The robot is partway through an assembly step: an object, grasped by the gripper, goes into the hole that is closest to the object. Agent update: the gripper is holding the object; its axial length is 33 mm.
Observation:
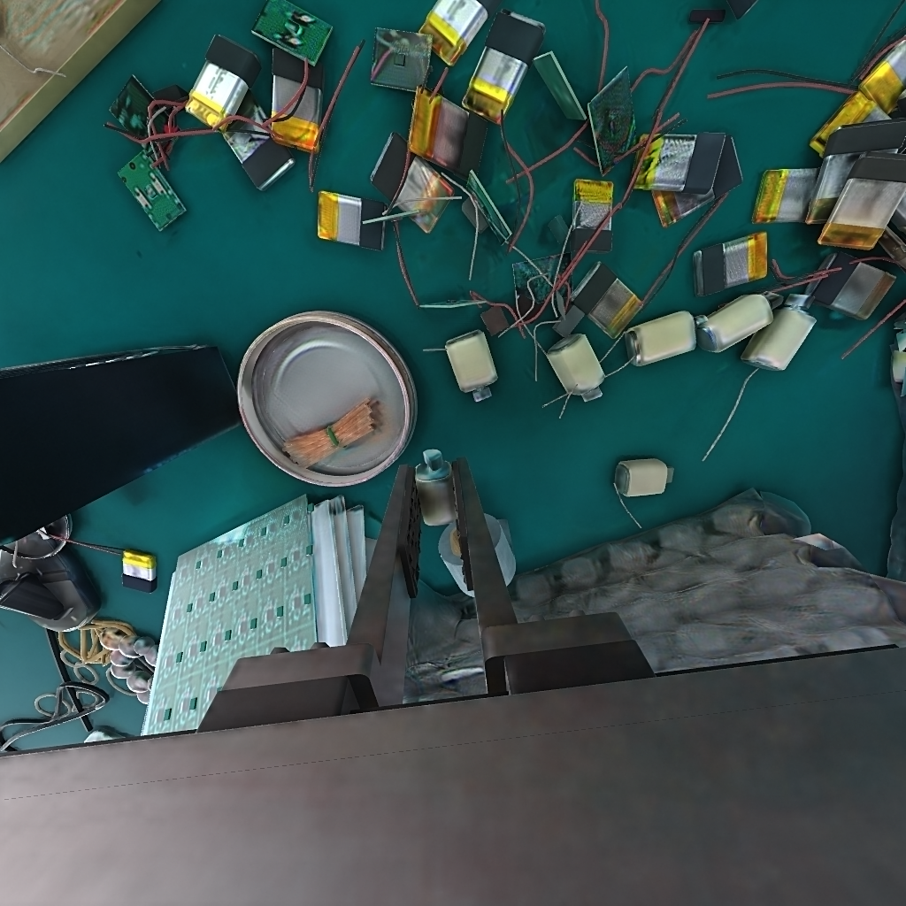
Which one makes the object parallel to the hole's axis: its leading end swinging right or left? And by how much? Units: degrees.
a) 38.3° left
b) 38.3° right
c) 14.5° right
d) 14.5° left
c
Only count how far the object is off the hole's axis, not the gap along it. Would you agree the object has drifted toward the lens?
Yes
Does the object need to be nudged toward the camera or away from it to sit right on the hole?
Away from it
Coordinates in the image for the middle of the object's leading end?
(440, 516)
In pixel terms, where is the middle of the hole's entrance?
(469, 537)
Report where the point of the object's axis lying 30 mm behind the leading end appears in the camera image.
(431, 460)
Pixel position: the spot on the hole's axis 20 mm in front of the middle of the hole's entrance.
(454, 508)
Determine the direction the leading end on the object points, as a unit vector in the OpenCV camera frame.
[0.11, 0.85, 0.52]
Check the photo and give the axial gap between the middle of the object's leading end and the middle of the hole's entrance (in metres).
0.0216 m
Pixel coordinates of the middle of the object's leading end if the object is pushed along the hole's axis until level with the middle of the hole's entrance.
(457, 546)
